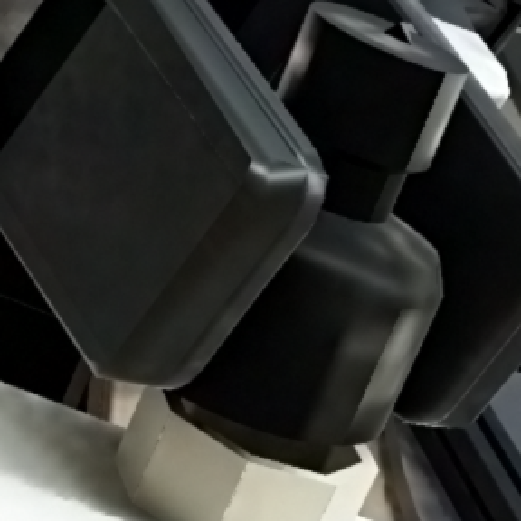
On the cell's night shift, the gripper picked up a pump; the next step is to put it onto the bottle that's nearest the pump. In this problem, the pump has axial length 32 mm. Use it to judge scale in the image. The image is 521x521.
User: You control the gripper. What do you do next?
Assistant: Move the pump 2.6 mm to the right and 1.3 mm toward the viewer. Then guide it straight on.
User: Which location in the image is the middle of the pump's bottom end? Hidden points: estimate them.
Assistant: x=248, y=381
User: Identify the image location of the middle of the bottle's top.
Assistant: x=267, y=418
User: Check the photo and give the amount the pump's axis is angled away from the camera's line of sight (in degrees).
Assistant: 70
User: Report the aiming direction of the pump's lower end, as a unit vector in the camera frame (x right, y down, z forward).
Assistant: [-0.41, 0.85, 0.35]
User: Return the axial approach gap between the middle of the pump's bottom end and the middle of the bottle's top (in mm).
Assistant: 1.8
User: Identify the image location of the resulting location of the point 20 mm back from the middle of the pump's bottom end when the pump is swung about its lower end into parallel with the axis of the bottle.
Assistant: x=347, y=162
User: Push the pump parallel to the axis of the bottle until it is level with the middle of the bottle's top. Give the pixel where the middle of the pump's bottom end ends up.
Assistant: x=240, y=400
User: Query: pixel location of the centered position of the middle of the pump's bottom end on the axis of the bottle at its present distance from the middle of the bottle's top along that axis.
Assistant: x=275, y=400
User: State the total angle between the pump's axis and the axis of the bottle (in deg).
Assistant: 2
